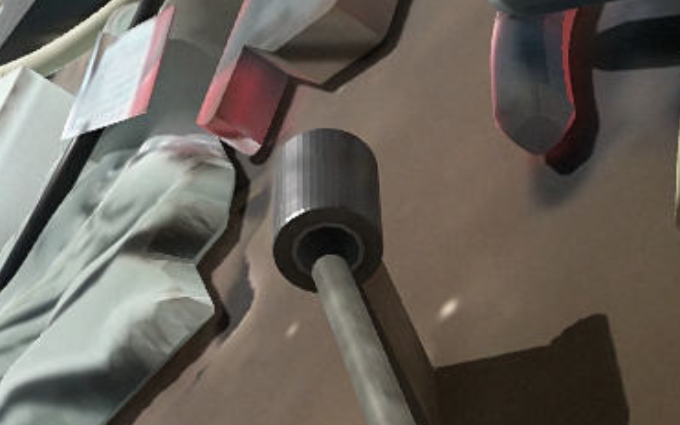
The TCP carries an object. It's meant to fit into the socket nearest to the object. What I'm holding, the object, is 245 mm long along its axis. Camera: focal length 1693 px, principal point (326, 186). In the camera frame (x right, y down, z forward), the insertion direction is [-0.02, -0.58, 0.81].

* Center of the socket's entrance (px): (328, 251)
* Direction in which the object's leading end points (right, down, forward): [-0.16, -0.36, 0.92]

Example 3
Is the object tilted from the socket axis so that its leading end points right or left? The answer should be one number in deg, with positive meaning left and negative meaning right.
+9

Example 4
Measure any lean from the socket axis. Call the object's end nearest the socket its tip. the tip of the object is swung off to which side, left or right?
left
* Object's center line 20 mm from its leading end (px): (355, 334)
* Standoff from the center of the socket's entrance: 5 mm

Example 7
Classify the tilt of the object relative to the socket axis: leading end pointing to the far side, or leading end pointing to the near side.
Far side

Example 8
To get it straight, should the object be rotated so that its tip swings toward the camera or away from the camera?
Toward the camera
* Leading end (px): (330, 271)
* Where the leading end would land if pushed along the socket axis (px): (329, 250)
